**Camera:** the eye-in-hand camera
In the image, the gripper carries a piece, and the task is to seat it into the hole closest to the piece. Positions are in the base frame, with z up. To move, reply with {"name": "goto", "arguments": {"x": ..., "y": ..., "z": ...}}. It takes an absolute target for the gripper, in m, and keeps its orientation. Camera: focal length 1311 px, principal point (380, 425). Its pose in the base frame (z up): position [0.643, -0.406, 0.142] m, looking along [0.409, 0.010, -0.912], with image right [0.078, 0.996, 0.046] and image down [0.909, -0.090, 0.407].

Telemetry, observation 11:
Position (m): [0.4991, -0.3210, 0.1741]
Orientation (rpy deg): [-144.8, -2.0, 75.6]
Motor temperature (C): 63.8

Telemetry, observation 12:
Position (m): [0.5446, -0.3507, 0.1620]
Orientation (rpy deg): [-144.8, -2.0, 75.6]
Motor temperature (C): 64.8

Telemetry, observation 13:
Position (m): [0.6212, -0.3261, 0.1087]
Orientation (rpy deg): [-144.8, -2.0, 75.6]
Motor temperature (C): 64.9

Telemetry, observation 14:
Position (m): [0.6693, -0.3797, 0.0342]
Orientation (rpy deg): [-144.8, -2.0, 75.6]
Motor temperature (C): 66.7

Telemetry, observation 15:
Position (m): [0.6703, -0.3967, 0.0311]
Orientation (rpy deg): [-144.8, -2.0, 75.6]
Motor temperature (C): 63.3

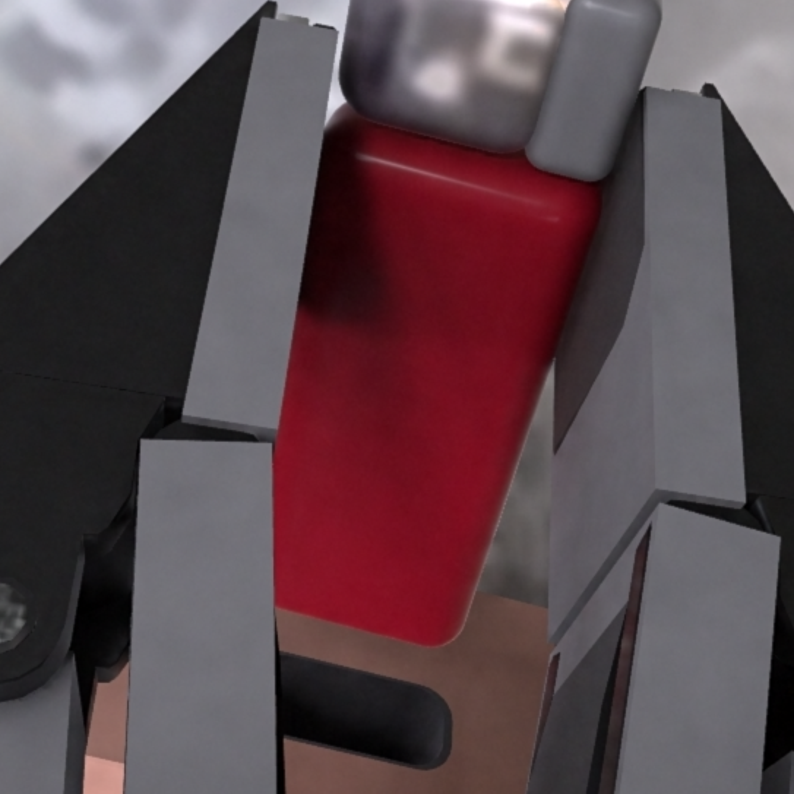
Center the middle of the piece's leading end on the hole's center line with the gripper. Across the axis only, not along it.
{"name": "goto", "arguments": {"x": 0.6720, "y": -0.3912, "z": 0.0297}}
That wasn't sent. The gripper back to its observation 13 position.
{"name": "goto", "arguments": {"x": 0.6212, "y": -0.3261, "z": 0.1087}}
